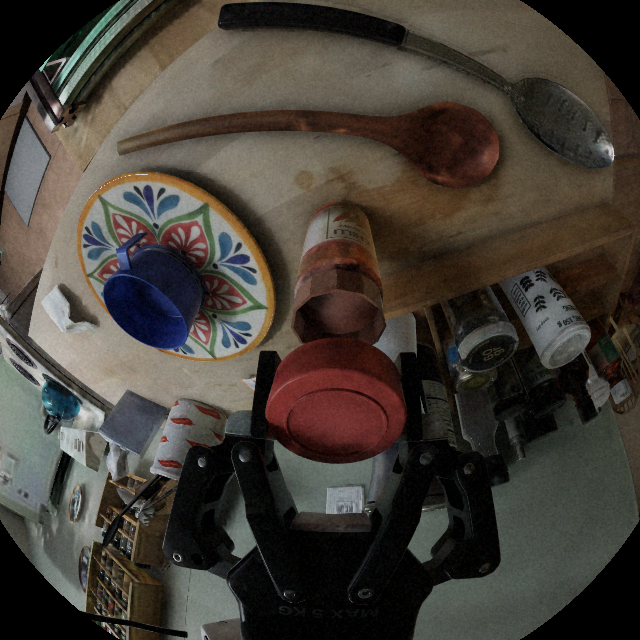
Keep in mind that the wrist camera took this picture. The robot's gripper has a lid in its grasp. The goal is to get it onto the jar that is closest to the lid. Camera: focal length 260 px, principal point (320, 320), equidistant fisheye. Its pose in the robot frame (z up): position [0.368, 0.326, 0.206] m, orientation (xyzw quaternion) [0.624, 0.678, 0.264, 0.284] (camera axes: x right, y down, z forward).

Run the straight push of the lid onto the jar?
No. Tilt the lid's rear end 20 degrees away from the camera, pivoting on its leading end. Move the lid 3 mm toward the camera. Then slide it straight on.

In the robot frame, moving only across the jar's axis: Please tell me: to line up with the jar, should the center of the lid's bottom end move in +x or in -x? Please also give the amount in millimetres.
3 mm -x

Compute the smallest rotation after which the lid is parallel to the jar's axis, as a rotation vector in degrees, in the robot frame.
[-3, 20, 0]

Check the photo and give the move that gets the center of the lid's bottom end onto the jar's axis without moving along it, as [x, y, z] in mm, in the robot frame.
[-2.5, -0.3, 0.0]

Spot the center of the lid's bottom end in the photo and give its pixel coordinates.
(337, 393)

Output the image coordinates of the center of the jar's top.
(338, 326)

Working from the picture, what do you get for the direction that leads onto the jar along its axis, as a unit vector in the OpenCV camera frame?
[0.06, -0.71, 0.70]

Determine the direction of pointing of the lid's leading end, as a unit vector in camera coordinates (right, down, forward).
[0.08, -0.43, 0.90]

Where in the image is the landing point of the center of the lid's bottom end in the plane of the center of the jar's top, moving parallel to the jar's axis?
(338, 330)
